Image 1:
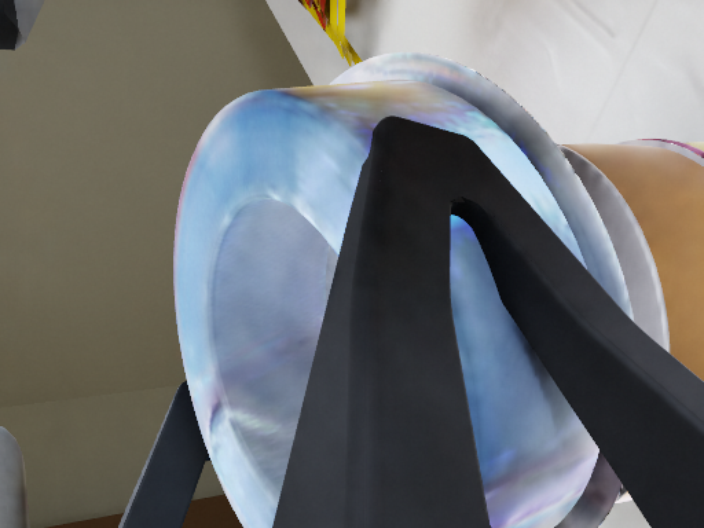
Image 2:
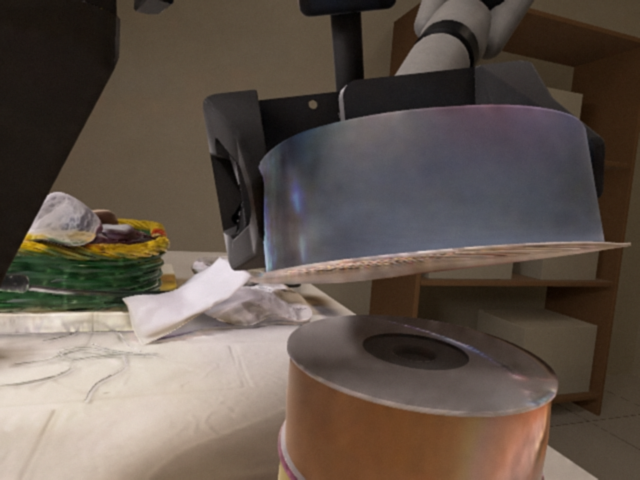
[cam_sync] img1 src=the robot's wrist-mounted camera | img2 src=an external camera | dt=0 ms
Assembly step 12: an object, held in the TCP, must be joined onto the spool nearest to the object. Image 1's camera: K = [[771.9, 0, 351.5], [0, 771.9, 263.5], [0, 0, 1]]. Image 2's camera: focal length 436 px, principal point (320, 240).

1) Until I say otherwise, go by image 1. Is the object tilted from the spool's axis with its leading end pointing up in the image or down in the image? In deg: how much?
up, 8°
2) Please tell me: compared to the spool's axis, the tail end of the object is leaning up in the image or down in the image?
down
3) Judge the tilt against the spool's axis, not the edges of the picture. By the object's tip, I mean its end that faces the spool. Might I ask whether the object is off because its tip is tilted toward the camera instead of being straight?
No
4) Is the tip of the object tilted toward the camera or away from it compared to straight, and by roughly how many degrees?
Away from the camera, 14°
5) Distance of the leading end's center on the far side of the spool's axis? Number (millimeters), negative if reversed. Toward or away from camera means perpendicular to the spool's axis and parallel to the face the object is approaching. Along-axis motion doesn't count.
0
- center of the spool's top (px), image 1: (523, 327)
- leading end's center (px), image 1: (417, 317)
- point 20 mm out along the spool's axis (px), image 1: (429, 338)
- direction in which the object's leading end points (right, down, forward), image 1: [0.78, -0.17, 0.60]
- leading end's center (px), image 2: (419, 271)
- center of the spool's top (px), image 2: (414, 349)
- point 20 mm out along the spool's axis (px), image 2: (421, 276)
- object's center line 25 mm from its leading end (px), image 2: (408, 177)
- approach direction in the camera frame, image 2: [-0.07, 0.99, 0.09]
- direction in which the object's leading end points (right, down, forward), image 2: [0.10, 0.99, -0.12]
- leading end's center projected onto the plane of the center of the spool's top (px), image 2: (412, 353)
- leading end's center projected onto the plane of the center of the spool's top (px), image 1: (520, 306)
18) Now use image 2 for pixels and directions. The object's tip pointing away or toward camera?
toward
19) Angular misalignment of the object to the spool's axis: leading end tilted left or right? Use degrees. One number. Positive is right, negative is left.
12
